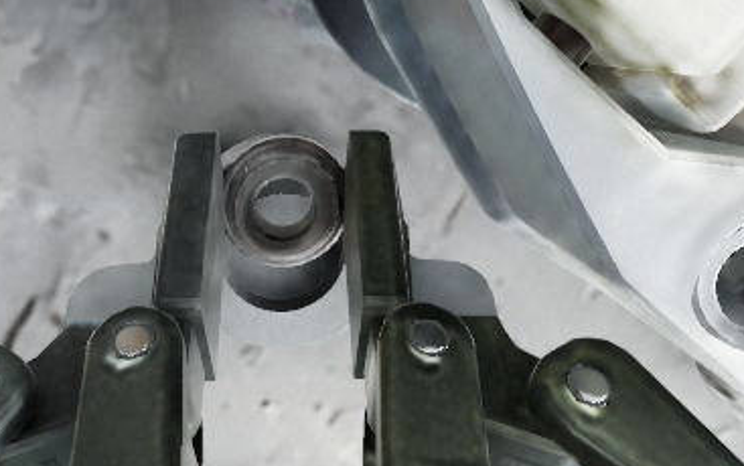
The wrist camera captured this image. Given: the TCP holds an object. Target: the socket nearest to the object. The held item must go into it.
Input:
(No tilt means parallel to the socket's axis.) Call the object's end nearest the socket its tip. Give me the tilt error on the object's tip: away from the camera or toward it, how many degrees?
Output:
Away from the camera, 4.7°
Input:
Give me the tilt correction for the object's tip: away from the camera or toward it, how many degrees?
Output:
Toward the camera, 4.7°
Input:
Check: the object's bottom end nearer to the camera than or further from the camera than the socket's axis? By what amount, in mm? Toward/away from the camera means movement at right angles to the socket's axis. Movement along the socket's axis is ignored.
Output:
12.7 mm nearer
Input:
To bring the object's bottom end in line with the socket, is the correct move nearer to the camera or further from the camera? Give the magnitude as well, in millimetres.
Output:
12.7 mm further
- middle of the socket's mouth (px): (283, 254)
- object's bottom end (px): (284, 197)
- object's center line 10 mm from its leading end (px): (284, 208)
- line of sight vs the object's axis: 10.8°
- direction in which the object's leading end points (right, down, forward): [-0.02, -0.18, 0.98]
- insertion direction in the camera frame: [-0.02, -0.26, 0.96]
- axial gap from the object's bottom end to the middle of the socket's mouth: 2.1 mm
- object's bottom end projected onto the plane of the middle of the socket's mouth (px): (284, 195)
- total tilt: 4.7°
